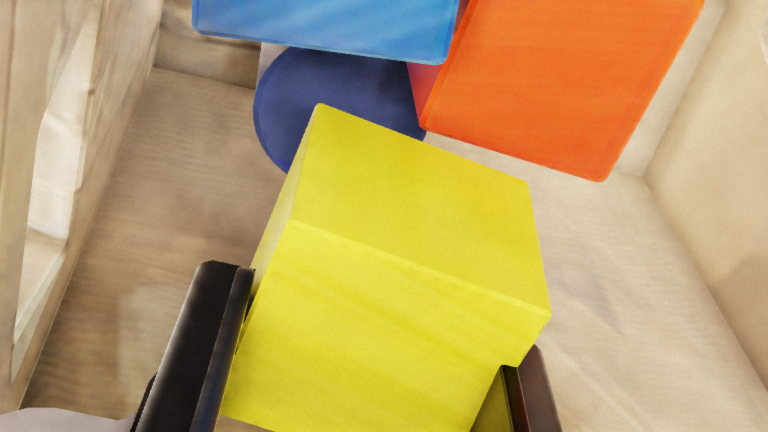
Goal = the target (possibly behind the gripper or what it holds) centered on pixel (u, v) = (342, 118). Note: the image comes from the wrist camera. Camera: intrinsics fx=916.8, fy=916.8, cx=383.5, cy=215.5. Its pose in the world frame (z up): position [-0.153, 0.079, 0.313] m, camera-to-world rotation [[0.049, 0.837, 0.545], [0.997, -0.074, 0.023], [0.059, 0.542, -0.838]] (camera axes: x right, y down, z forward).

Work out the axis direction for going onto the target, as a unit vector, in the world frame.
[0.00, 0.00, -1.00]
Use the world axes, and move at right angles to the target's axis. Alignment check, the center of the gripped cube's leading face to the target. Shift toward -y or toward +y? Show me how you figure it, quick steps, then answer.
Move to the right ≈ -4.8 mm, along [0.00, 1.00, 0.00]
Move away from the viewer ≈ -1.0 mm, along [1.00, 0.00, 0.00]
y: -4.8 × 1.0 + -1.0 × 0.0 = -4.8 mm
Final answer: -y
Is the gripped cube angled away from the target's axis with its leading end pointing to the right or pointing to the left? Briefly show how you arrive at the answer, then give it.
Leading end at (383, 228)
20 mm back along its center line: (375, 324)
If it were straight, that would be at (393, 323)
The difference has a component of 17.9 px to the left
At about 8.57 px/mm, that's 17.9 / 8.57 = 2.1 mm
Its tail end leans asin(2.1 / 20) = 6° that way, so its leading end points to the right
Final answer: Right
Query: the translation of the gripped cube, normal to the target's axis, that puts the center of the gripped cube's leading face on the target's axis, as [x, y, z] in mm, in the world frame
[-1.0, -4.8, 0.0]
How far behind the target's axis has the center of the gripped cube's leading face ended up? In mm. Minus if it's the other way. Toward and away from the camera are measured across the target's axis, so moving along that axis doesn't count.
1.0
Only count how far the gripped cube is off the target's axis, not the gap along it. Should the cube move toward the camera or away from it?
toward
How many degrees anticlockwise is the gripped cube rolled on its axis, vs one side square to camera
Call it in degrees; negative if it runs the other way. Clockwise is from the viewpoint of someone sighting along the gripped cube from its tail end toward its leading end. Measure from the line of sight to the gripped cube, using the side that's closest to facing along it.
-18
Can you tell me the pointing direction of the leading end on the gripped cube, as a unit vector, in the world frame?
[-0.01, 0.10, -0.99]
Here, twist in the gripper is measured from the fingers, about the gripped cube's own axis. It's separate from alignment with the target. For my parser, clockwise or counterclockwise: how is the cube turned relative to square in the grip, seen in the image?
clockwise
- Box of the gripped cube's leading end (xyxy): [247, 99, 530, 337]
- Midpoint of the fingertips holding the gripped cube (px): (352, 369)
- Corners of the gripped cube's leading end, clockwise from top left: (317, 99), (530, 181), (438, 337), (247, 271)
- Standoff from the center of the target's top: 31.6 mm
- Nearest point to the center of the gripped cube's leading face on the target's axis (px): (347, 224)
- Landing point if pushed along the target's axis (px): (371, 121)
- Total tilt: 6°
